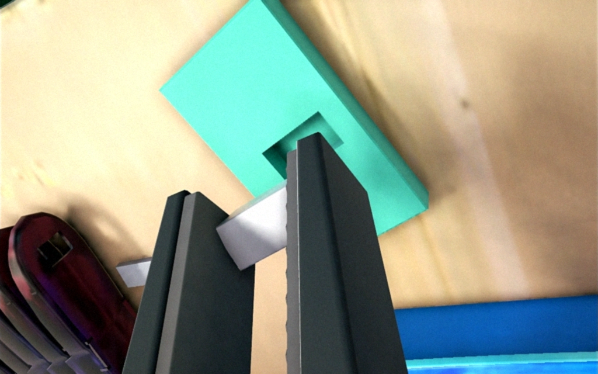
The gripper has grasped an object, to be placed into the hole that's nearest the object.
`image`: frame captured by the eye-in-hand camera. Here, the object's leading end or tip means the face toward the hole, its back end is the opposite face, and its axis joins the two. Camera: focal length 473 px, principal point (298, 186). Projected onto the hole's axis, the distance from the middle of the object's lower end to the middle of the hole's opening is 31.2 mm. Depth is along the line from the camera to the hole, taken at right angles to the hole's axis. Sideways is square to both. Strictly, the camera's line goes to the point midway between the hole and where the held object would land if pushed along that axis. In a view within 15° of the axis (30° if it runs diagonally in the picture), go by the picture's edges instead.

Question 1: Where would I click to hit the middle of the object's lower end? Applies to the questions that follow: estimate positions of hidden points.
(284, 207)
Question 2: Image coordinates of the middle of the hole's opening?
(301, 148)
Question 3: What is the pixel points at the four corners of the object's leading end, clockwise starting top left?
(236, 209), (309, 164), (336, 206), (261, 246)
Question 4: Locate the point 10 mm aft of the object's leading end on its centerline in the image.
(268, 225)
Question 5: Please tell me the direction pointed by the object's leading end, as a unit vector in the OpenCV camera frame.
[0.29, -0.30, 0.91]
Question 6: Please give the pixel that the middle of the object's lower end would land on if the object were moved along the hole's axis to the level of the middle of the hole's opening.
(315, 148)
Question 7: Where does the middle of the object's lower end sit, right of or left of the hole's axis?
right
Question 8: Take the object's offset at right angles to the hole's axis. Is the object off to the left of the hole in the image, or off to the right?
It's off to the right.
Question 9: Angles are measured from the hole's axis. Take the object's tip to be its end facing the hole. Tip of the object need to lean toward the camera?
Yes
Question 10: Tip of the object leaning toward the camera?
No
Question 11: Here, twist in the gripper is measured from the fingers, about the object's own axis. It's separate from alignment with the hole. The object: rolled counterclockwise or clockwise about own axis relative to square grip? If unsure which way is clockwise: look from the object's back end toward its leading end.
counterclockwise
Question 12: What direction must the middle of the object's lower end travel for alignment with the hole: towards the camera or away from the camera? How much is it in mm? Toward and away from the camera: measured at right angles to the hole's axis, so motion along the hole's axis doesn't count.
2 mm away
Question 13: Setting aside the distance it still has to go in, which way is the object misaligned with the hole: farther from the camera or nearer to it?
Nearer
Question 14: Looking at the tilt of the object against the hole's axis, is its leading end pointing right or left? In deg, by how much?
7 degrees right
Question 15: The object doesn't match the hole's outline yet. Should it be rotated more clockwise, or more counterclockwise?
It should be rotated more counterclockwise.
